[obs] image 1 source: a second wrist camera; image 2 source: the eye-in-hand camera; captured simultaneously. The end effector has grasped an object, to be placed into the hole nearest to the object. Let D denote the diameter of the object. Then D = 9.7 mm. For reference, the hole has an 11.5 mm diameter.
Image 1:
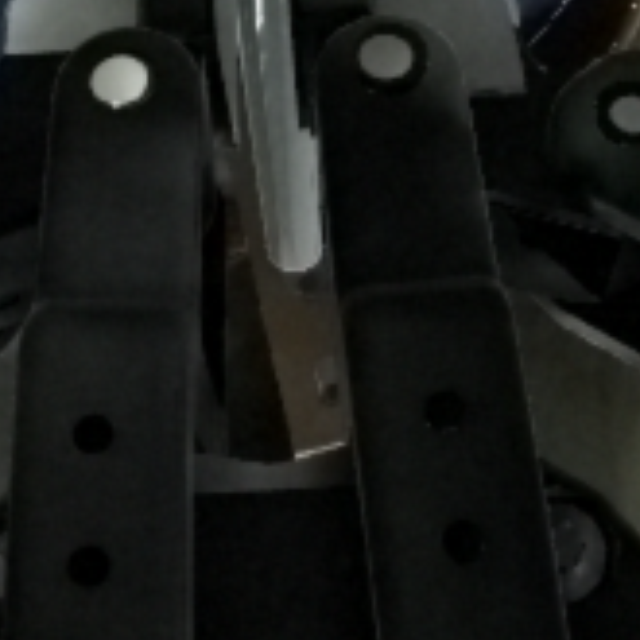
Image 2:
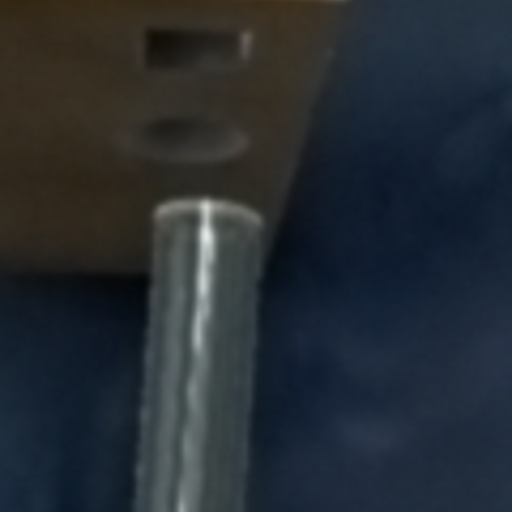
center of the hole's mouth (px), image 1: (313, 267)
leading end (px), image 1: (294, 245)
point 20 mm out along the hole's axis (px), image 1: (301, 225)
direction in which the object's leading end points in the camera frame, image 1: [-0.06, 0.45, 0.89]
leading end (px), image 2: (208, 217)
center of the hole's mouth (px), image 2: (185, 141)
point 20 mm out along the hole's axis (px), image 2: (188, 343)
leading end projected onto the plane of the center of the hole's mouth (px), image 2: (207, 150)
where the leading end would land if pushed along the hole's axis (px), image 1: (299, 259)

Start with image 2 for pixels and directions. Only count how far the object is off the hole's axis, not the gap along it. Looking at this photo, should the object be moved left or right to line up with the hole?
It should be moved left.

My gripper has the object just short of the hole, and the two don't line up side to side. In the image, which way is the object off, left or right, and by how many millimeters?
Right, 2.0 mm

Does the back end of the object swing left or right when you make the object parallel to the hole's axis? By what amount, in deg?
right, 4°

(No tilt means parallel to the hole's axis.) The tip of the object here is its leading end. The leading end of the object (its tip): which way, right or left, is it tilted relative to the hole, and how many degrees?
Right, 4°

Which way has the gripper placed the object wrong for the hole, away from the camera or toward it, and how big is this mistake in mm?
Away from the camera, 2.3 mm.

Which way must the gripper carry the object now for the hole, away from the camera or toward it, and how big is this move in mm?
Toward the camera, 2.3 mm.

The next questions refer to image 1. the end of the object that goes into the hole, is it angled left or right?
left

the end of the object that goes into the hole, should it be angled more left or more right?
right
